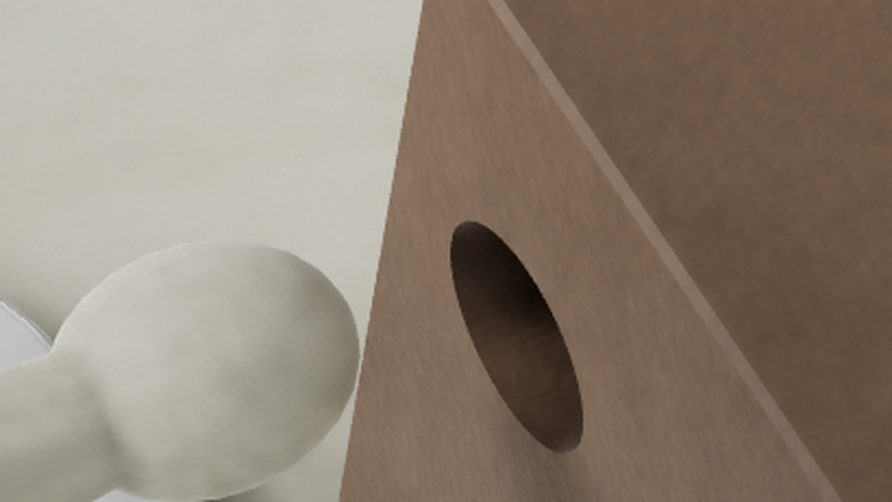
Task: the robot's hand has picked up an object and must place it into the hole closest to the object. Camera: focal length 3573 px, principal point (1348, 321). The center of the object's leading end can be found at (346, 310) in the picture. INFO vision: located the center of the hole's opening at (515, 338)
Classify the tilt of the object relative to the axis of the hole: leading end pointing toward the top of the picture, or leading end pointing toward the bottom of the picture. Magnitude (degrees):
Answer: 0°
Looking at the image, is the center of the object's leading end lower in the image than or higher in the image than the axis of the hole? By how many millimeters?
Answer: higher, 5.6 mm
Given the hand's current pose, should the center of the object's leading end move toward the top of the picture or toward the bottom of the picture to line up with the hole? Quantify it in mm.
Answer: down, 5.6 mm
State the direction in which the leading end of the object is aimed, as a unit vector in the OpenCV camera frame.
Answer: [0.76, -0.38, 0.53]
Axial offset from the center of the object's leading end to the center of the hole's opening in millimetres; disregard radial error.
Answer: 9.0 mm
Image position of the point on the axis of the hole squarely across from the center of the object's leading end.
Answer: (385, 394)
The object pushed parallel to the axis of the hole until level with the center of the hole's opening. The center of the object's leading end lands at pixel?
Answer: (477, 256)
